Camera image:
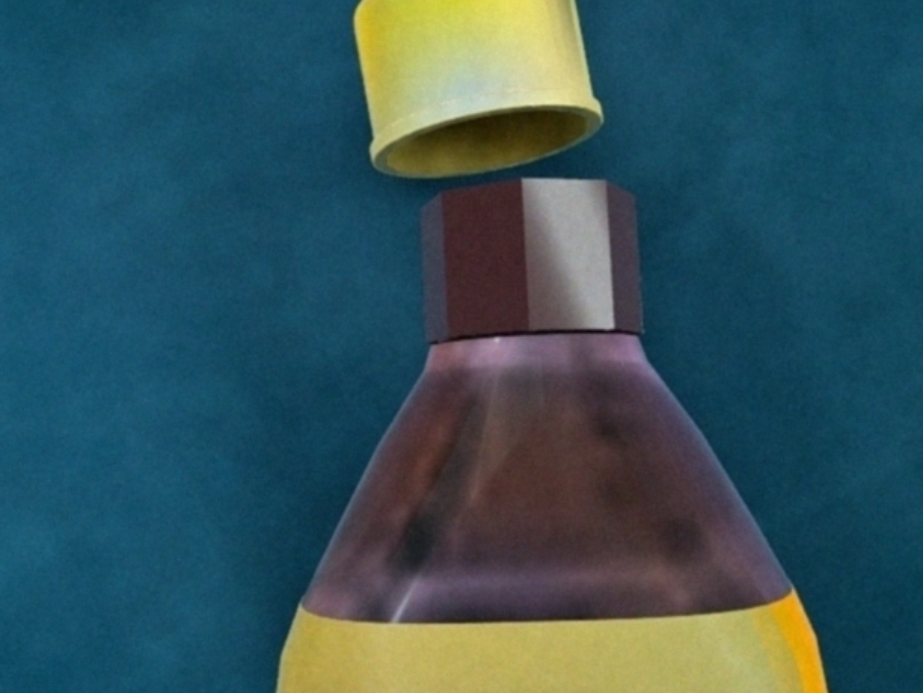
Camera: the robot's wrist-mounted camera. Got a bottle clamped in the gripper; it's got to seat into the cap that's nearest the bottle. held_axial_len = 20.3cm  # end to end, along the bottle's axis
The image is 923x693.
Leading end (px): x=526, y=201
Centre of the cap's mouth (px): x=487, y=145
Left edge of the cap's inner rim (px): x=387, y=164
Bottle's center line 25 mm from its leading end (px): x=535, y=398
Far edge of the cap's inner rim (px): x=493, y=168
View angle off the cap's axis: 76°
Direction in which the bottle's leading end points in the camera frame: [-0.04, -1.00, 0.06]
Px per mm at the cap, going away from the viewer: 1.8
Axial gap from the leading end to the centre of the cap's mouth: 11.1 mm
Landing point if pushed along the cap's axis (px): x=510, y=116
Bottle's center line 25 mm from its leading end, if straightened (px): x=562, y=395
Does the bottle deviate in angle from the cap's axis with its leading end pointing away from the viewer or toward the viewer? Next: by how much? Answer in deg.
1° away
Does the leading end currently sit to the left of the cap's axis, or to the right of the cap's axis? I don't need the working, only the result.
Right
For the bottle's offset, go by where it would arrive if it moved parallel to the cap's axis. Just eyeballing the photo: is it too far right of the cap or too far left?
It's too far right.
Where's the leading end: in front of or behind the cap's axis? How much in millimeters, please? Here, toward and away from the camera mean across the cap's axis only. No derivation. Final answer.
11.8 mm in front
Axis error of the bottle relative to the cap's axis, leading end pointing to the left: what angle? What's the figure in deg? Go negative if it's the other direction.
-8
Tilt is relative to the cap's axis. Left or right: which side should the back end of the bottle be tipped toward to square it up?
Right
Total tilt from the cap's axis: 8°
